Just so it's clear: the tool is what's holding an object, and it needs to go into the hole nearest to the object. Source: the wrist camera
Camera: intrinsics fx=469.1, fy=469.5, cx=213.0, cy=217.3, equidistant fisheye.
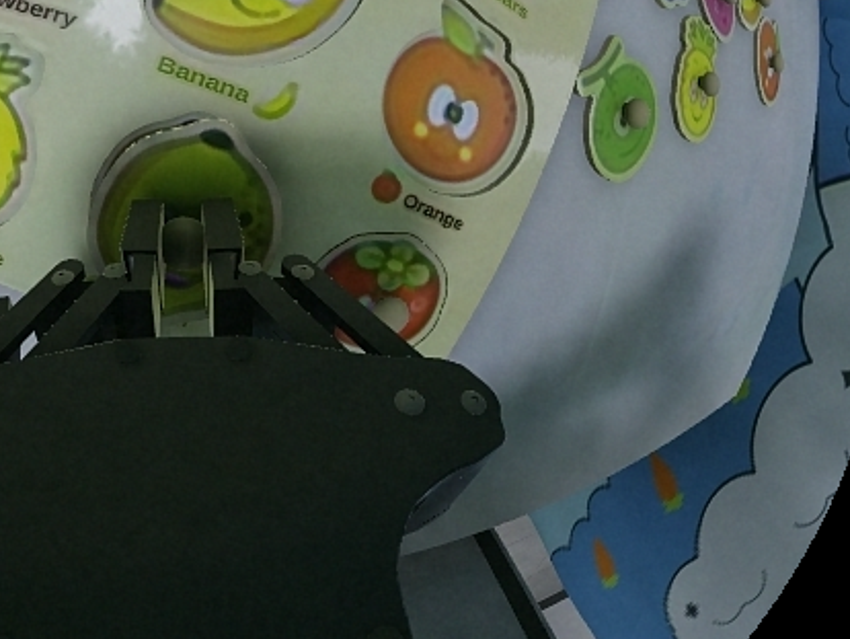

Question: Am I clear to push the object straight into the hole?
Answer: No. Move the object 0.0029 m to the left and 0.0007 m away from the viewer. Then slide it straight in.
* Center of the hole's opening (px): [174, 211]
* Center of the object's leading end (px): [184, 227]
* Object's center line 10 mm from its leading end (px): [184, 242]
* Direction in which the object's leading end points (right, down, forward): [-0.06, -0.33, 0.94]
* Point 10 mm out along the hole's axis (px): [174, 222]
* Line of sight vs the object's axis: 20°
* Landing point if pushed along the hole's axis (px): [184, 209]
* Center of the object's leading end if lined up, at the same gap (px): [173, 229]
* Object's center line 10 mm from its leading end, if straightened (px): [184, 241]
